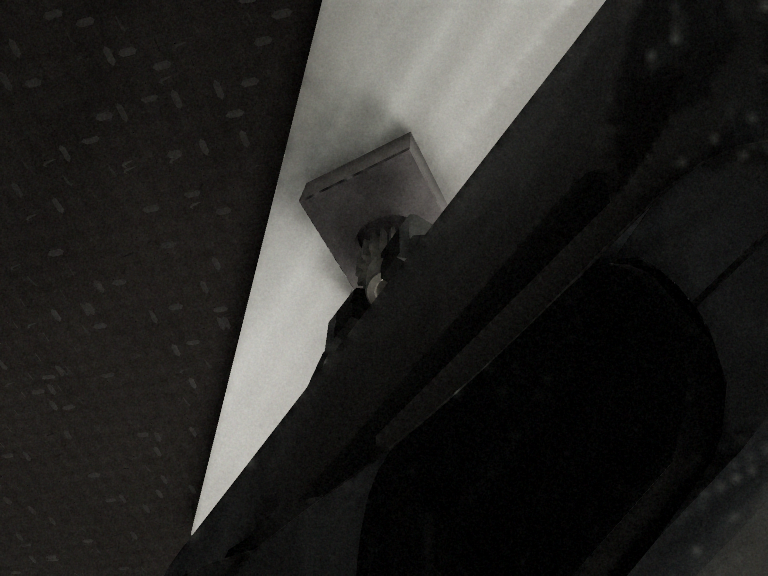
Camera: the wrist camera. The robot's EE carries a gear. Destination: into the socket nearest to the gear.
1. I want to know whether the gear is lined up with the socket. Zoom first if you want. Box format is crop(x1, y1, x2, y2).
crop(310, 190, 480, 360)
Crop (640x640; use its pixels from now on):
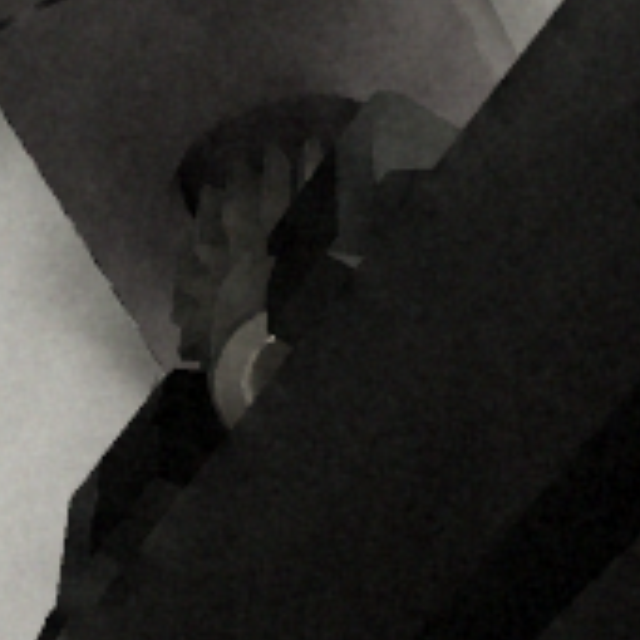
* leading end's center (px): (312, 258)
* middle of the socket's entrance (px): (308, 225)
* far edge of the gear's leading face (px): (302, 373)
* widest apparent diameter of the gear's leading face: 266 px
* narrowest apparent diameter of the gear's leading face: 233 px
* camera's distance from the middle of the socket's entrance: 20.5 cm
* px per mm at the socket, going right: 11.9
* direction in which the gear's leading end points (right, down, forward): [0.02, -0.51, 0.86]
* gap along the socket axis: 1.1 mm
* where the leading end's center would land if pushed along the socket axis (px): (312, 252)
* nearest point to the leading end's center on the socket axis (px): (308, 231)
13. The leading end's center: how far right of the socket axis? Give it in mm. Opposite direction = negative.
+0.6
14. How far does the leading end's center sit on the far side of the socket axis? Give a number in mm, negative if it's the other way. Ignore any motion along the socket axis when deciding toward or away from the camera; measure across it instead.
+2.6
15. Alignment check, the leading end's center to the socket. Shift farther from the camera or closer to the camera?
closer
